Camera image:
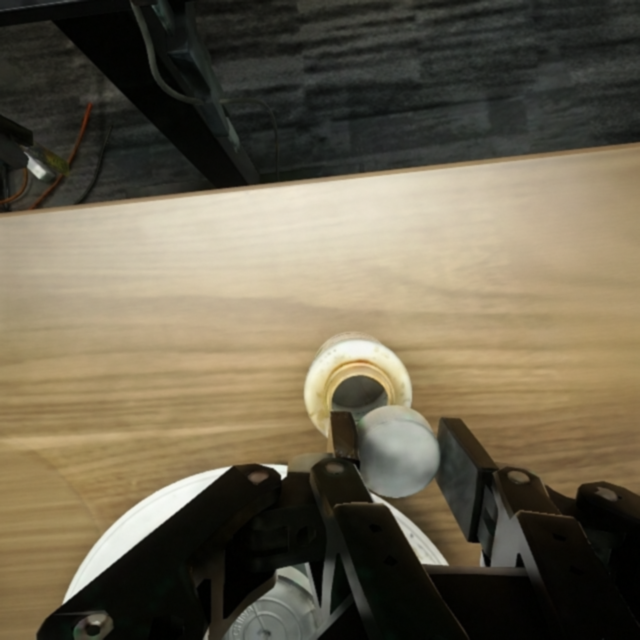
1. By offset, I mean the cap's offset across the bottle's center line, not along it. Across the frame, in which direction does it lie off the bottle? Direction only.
right
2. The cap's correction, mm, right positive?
-10.0 mm
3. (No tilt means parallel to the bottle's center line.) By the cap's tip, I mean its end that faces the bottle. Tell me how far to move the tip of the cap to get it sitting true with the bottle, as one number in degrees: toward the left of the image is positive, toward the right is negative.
-5°
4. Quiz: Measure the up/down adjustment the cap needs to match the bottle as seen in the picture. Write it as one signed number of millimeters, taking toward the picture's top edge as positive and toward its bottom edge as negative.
+11.7 mm
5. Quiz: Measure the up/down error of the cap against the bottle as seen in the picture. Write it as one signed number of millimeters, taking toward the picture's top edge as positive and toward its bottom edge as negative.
-11.7 mm
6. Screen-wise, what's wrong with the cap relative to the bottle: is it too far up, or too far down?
It's too far down on the screen.
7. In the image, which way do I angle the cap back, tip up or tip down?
Tip down
